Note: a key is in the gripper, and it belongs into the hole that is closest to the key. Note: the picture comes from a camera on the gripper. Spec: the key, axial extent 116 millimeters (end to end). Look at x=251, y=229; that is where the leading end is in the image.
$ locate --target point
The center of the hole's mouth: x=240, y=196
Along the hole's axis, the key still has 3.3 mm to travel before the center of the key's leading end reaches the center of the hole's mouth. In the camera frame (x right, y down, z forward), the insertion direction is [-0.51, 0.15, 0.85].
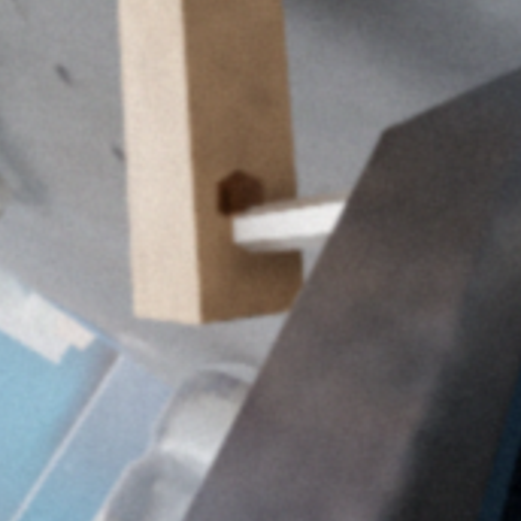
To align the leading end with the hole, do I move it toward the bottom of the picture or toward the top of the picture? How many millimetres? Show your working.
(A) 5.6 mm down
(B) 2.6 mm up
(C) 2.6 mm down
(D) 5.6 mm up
Leading end at x=251, y=229, hole at x=240, y=196
Gap along the axis ≈ 3.3 mm
Pushed straight in, it lands at x=243, y=230
Its miss has a component of 34.1 px toward the bottom of the picture
Scale that way ≈ 6.1 px/mm
Offset = 34.1 / 6.1 = 5.6 mm
Answer: D

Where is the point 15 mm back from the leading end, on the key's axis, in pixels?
x=294, y=223

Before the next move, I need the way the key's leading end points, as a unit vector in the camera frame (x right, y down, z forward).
[-0.50, 0.17, 0.85]

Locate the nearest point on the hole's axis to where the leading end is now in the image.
x=248, y=194
